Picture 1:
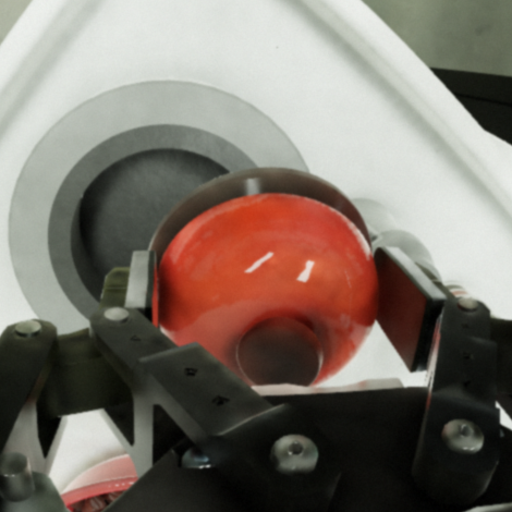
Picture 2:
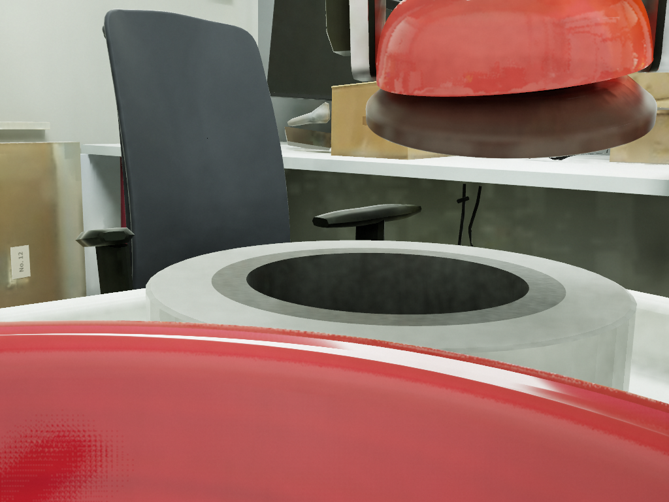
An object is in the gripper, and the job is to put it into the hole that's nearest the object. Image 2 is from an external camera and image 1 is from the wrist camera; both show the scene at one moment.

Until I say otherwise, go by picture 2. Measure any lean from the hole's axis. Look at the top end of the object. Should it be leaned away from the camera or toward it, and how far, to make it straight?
Away from the camera, 15 degrees
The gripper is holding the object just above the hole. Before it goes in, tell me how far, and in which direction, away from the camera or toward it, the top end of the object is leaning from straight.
15 degrees, toward the camera
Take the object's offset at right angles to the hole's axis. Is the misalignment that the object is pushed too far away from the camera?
Yes
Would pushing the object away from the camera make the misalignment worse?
Yes
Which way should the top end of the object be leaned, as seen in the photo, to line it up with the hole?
Right
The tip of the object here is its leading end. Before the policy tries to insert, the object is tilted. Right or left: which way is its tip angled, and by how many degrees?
Right, 2 degrees
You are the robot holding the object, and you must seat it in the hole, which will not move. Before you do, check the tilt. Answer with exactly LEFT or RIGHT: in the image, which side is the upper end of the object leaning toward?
LEFT
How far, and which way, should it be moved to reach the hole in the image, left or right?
29.2 mm left
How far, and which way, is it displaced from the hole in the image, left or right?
29.2 mm right
